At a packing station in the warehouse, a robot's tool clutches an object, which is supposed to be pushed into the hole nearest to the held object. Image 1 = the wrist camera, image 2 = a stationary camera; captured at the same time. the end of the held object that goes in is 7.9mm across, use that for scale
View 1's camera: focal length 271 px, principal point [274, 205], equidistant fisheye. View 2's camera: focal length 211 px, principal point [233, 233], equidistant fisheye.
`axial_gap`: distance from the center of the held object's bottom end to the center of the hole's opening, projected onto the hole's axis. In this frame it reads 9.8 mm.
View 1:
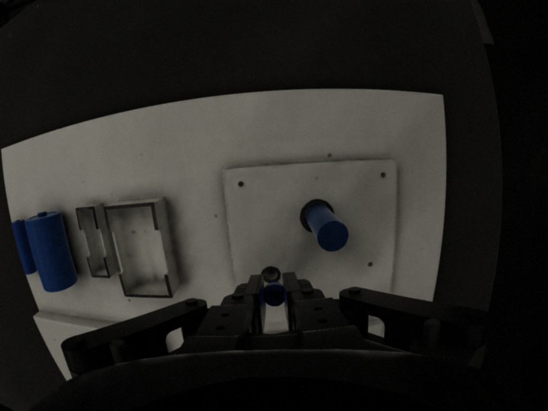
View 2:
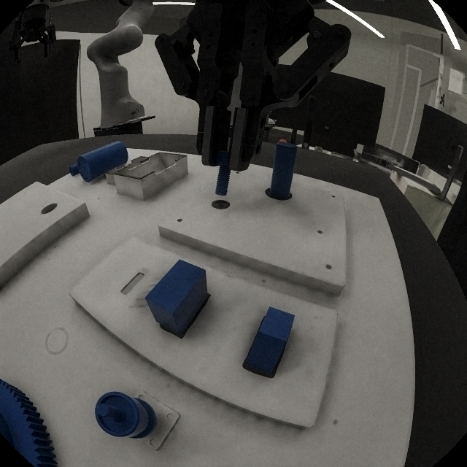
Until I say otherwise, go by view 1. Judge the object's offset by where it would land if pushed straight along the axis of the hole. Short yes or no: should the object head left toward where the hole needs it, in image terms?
Yes
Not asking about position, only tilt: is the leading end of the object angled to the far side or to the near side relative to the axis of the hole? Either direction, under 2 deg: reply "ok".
far side
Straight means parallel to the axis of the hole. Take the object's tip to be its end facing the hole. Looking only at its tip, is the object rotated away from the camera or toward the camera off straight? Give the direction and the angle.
Away from the camera, 18°
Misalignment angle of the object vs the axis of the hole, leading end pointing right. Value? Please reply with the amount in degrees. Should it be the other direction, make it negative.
+1
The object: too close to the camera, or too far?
Too far
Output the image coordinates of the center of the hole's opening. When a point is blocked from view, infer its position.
[271, 274]
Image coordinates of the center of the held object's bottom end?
[274, 286]
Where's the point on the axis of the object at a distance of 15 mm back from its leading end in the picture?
[274, 290]
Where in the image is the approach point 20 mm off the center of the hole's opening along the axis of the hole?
[271, 289]
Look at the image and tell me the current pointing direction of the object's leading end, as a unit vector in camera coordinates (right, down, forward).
[0.00, 0.12, 0.99]
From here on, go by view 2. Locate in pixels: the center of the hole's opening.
[220, 204]
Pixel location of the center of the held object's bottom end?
[220, 194]
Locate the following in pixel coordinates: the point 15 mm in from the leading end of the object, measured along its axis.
[224, 171]
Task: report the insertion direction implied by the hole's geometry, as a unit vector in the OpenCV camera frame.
[-0.04, 0.79, 0.61]
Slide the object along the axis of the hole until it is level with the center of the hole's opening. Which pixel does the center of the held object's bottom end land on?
[220, 207]
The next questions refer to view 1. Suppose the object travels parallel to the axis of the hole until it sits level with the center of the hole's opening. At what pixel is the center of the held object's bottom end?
[274, 279]
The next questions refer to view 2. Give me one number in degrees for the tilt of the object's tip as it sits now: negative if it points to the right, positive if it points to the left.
+8°
